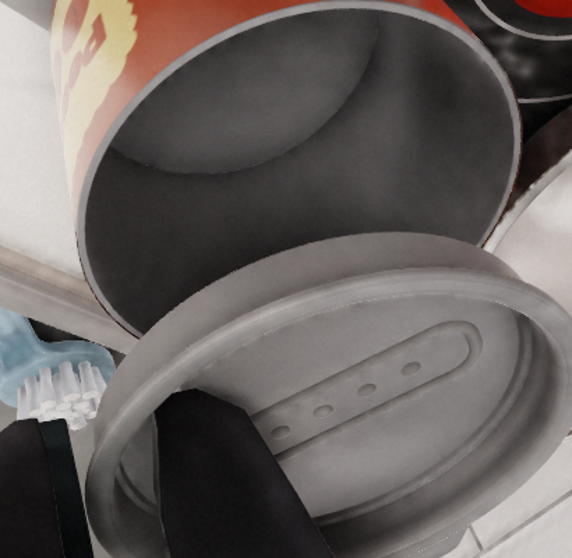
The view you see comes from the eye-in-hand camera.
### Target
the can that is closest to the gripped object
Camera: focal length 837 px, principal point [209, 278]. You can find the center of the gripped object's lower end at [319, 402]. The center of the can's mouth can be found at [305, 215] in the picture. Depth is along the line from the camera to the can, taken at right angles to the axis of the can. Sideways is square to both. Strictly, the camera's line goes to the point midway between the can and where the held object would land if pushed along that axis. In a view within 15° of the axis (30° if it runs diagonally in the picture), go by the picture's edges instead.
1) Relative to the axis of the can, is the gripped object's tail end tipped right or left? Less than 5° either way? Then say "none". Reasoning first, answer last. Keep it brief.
Leading end at [319, 402]
10 mm back along its center line: [344, 463]
If it were straight, that would be at [343, 463]
The difference has a component of 0.9 px right
At about 7.83 px/mm, that's 0.9 / 7.83 = 0.1 mm
Its tail end leans asin(0.1 / 10) = 1° that way, so its leading end points left
So: none
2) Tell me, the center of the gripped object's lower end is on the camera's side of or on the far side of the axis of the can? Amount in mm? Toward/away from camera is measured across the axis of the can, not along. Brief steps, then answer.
Leading end at [319, 402], can at [305, 215]
Gap along the axis ≈ 22.1 mm
Pushed straight in, it lands at [276, 290]
Its miss has a component of 57.4 px away from the camera
Scale that way ≈ 4.67 px/mm
Offset = 57.4 / 4.67 = 12.3 mm
So: 12.3 mm to the far side
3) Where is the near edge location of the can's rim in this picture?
[235, 33]
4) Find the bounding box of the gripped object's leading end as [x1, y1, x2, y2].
[92, 228, 534, 527]
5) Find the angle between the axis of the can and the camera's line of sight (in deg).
44
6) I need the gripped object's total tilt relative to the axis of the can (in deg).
1
